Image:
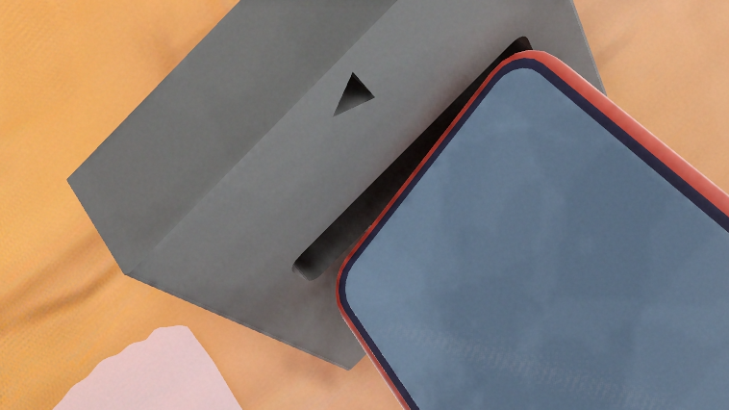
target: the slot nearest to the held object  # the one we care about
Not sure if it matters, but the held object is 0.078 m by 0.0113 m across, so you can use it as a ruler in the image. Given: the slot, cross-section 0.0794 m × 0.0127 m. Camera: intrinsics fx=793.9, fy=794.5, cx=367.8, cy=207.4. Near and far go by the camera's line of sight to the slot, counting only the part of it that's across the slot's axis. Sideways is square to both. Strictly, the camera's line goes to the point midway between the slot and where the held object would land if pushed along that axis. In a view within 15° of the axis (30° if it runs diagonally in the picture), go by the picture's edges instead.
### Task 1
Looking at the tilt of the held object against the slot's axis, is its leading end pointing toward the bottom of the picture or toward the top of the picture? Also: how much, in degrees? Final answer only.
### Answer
up, 4 degrees

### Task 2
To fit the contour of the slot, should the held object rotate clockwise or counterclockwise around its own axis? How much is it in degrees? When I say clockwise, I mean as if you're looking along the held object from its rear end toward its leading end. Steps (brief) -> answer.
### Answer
Across its leading end, its midline runs from [345, 273] to [515, 57]
Matched to the slot, that would run from [322, 263] to [531, 76]
So it's rolled about 16° counterclockwise
Answer: clockwise, 16 degrees

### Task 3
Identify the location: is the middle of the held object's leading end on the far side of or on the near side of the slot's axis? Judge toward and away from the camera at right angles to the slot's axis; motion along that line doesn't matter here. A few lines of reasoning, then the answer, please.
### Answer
Leading end at [425, 171], slot at [414, 161]
Gap along the axis ≈ 5.6 mm
Pushed straight in, it lands at [411, 157]
Its miss has a component of 4.5 px to the near side
Scale that way ≈ 2.29 px/mm
Offset = 4.5 / 2.29 = 2.0 mm
Answer: near side

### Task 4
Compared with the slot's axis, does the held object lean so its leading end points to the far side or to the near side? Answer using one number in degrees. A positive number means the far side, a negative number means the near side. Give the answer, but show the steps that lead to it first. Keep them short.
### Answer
If it were straight, the held object would be seen about 58° from end-on
It's seen about 53° from end-on
Its rear end leans 58 - 53 = 5° to the near side, so its leading end points to the far side
Answer: 5

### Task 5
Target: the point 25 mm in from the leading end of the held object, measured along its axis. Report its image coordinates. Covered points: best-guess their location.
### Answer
[486, 239]

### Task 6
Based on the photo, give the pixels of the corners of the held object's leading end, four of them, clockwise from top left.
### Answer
[503, 49], [526, 65], [358, 276], [331, 270]

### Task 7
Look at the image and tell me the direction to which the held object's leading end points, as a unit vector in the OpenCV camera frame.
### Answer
[-0.49, -0.63, 0.61]

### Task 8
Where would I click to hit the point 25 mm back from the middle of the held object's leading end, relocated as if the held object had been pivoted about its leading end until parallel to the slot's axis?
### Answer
[494, 237]

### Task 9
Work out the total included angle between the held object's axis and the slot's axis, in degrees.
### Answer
5 degrees
